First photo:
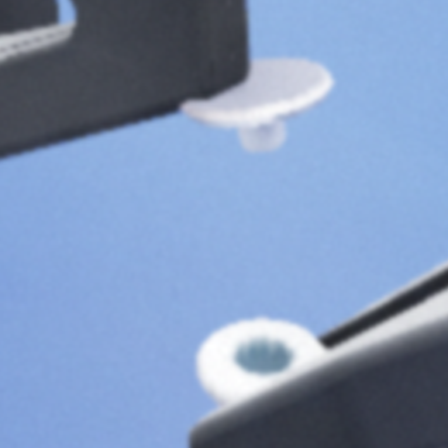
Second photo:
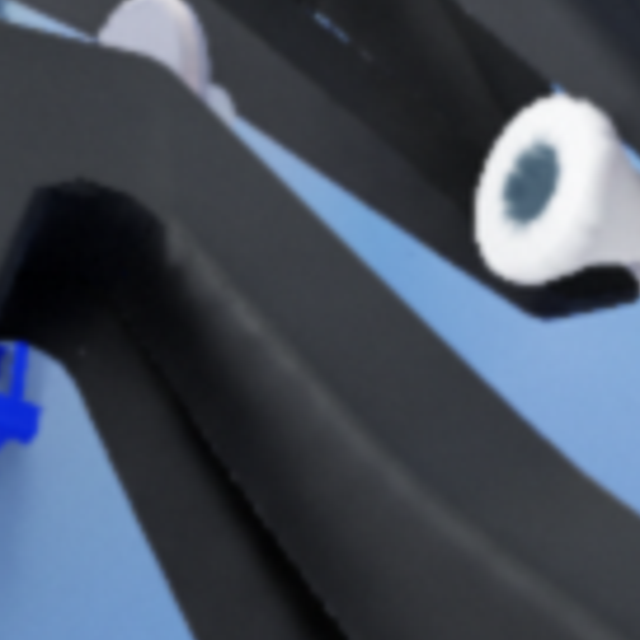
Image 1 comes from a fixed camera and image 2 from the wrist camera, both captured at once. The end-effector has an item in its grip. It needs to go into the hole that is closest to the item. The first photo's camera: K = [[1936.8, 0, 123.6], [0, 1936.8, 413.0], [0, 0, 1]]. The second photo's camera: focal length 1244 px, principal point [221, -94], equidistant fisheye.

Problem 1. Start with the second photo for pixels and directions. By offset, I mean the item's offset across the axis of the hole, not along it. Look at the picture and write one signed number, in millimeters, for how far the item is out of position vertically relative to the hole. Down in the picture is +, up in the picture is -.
+3 mm
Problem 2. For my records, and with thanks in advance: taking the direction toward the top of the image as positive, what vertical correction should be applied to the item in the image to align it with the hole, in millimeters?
+3 mm
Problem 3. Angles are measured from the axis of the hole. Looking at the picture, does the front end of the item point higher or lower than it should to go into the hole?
higher
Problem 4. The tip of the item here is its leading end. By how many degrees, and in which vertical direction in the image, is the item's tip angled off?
8° up
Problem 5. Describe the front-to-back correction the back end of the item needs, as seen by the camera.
Leaning away from the camera
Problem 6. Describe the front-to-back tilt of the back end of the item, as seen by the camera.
Leaning toward the camera
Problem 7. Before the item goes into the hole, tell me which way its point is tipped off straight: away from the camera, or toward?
Away
